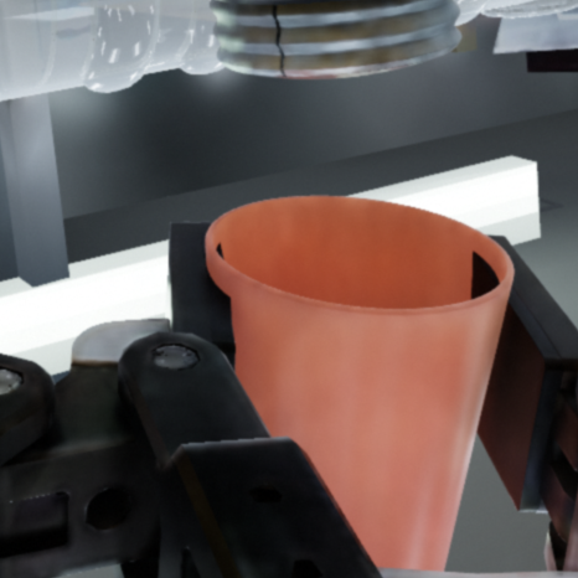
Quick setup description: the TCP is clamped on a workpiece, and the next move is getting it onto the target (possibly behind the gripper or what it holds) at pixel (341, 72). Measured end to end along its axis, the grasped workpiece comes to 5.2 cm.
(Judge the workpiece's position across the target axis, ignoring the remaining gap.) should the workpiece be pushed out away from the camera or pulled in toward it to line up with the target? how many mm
pulled in toward the camera, 2 mm

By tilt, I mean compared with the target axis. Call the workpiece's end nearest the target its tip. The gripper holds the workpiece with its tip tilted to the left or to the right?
The tip is tilted to the right.

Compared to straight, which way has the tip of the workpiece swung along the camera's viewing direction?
Toward the camera

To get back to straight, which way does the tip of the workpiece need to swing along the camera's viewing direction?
Away from the camera
